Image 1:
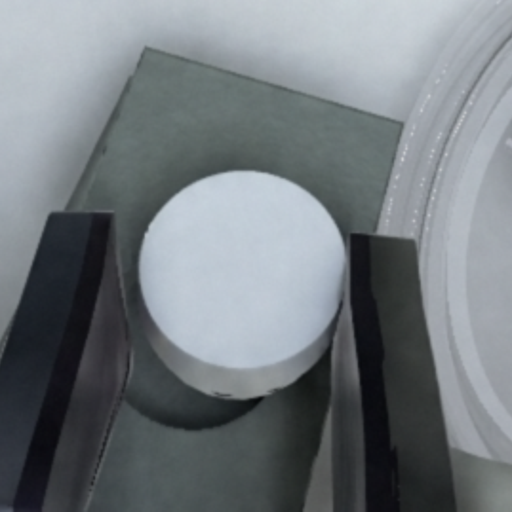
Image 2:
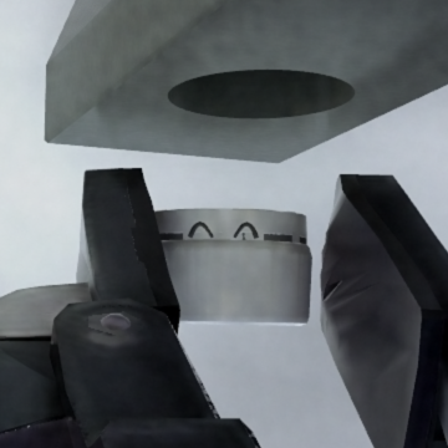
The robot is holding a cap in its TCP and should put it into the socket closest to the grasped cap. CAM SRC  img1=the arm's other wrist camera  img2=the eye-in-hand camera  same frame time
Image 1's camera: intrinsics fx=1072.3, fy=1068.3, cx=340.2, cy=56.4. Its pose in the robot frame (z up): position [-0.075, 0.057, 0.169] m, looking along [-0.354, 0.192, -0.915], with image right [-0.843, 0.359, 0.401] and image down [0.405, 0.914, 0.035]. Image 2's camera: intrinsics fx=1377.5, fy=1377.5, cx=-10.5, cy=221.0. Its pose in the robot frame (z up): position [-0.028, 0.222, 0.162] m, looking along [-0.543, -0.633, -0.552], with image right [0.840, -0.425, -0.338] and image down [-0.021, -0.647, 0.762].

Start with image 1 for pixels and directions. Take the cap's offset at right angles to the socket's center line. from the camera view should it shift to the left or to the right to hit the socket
to the left
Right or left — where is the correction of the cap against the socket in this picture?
Left
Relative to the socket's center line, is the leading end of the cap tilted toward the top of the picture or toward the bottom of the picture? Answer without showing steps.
Down
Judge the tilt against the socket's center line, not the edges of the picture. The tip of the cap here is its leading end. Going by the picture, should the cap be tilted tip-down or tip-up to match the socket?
tip-up
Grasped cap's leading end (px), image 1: (240, 305)
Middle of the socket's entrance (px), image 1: (196, 331)
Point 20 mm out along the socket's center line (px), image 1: (197, 296)
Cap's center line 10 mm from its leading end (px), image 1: (243, 275)
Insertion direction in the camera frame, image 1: [-0.12, 0.42, 0.90]
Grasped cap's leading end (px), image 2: (221, 214)
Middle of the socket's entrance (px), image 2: (260, 95)
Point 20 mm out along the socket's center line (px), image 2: (260, 251)
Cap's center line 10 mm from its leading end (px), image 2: (221, 295)
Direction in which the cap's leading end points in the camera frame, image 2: [0.02, -1.00, 0.07]
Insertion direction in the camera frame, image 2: [0.03, -0.98, 0.18]
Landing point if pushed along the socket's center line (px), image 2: (221, 95)
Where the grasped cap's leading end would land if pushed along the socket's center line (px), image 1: (235, 331)
